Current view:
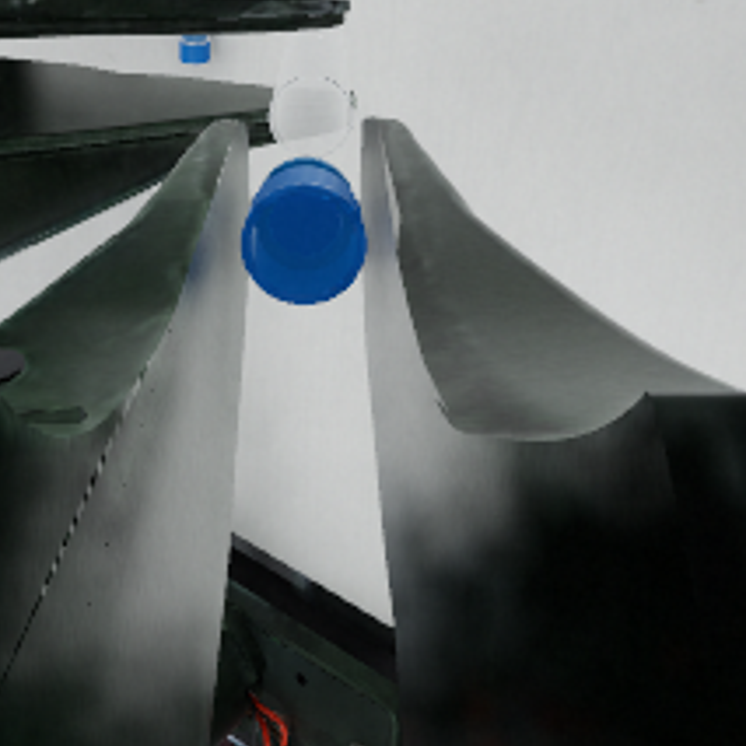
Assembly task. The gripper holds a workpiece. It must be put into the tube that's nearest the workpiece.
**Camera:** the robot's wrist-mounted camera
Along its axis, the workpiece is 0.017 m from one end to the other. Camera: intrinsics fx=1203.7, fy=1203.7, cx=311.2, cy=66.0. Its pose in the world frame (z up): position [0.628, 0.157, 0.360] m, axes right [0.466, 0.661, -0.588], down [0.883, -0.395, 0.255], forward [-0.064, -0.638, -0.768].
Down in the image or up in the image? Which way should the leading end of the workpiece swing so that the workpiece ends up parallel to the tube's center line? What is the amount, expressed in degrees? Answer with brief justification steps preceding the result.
Leading end at (306, 199)
10 mm back along its center line: (304, 225)
If it were straight, that would be at (304, 225)
The difference has a component of 0.0 px up in the image
At about 8.96 px/mm, that's 0.0 / 8.96 = 0.0 mm
Its tail end leans asin(0.0 / 10) = 0° that way
Final answer: 0 degrees
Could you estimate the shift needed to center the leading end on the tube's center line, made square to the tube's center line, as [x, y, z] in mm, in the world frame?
[-2.0, 1.3, -0.4]
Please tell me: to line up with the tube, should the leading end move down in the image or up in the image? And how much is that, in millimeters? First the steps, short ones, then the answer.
Leading end at (306, 199), tube at (311, 117)
Gap along the axis ≈ 33.3 mm
Pushed straight in, it lands at (310, 134)
Its miss has a component of 16.5 px down in the image
Scale that way ≈ 6.85 px/mm
Offset = 16.5 / 6.85 = 2.4 mm
Final answer: up, 2.4 mm
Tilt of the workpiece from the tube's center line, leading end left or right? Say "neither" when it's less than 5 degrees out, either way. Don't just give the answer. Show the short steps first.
Leading end at (306, 199)
10 mm back along its center line: (304, 225)
If it were straight, that would be at (304, 225)
The difference has a component of 0.1 px left
At about 9.31 px/mm, that's 0.1 / 9.31 = 0.0 mm
Its tail end leans asin(0.0 / 10) = 0° that way
Final answer: neither
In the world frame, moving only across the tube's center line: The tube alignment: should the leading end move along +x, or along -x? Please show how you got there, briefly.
Move right ≈ 0.2 mm, along [0.47, 0.67, -0.58]
Move down in the image ≈ -2.4 mm, along [0.86, -0.50, 0.12]
x: 0.2 × 0.47 + -2.4 × 0.86 = -2.0 mm
Final answer: -x
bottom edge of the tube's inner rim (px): (311, 156)
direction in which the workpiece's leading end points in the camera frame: [0.01, -0.17, 0.98]
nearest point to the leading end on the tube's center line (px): (307, 179)
